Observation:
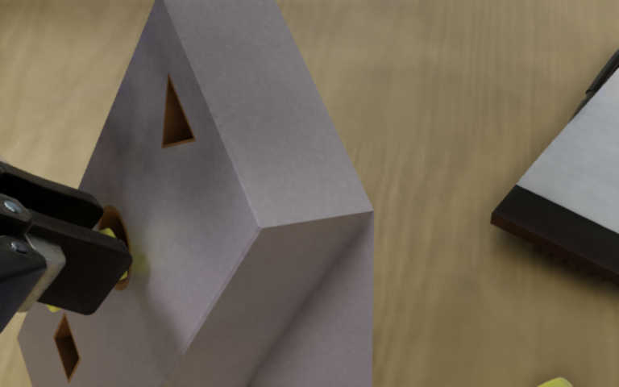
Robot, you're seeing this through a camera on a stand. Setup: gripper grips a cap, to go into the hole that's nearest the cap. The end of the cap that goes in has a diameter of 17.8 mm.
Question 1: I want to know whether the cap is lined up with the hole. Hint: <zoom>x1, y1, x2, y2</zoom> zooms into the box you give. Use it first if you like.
<zoom>40, 170, 190, 320</zoom>
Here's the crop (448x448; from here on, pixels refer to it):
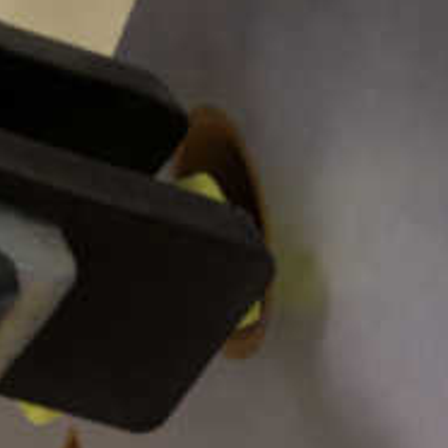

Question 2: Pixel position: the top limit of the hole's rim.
(203, 120)

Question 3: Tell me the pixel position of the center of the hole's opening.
(221, 233)

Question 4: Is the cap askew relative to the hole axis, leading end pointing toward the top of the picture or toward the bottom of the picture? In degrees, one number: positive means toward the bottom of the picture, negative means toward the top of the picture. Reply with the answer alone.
-11.5

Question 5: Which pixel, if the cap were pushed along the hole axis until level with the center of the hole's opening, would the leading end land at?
(270, 240)

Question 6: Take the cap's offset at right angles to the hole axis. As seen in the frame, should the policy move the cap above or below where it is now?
Above

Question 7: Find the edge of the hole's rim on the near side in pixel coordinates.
(263, 226)

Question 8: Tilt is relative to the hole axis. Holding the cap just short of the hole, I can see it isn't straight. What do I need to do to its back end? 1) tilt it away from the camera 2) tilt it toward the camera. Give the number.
2

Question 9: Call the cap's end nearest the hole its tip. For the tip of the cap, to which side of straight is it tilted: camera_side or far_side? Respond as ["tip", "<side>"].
["tip", "camera_side"]

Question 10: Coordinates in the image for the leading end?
(228, 247)

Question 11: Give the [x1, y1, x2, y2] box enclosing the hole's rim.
[177, 121, 266, 344]

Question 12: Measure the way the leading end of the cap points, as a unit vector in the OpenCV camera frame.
[0.87, -0.33, 0.36]

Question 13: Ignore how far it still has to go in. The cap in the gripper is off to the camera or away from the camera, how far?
To the camera, 12 mm.

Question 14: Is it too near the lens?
Yes

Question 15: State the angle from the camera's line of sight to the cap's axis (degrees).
77.4

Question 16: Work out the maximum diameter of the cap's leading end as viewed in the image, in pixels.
158

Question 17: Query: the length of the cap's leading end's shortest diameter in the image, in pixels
35
